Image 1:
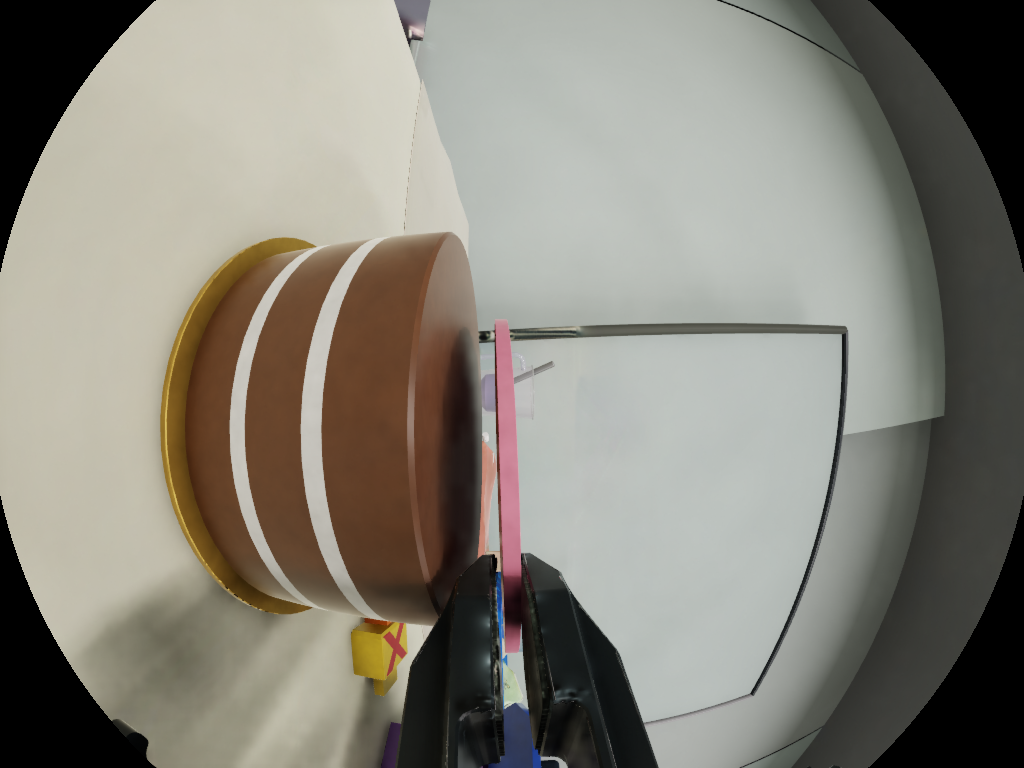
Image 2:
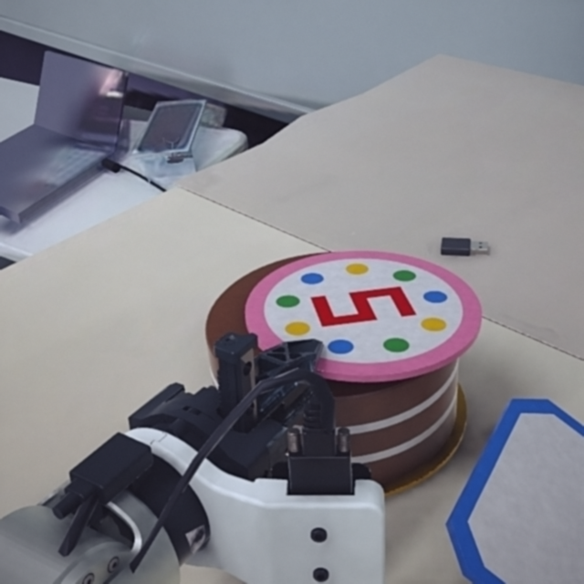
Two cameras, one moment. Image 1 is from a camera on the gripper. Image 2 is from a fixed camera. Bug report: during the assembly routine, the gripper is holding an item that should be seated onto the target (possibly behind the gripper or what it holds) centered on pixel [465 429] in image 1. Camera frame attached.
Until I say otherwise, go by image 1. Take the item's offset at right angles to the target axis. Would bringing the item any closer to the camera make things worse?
No
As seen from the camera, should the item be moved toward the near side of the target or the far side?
near
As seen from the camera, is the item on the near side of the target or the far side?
far
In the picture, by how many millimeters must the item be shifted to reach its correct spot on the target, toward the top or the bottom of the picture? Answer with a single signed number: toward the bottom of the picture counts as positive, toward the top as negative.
-21 mm
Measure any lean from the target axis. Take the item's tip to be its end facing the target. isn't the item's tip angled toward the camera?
yes
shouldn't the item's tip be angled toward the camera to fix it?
no
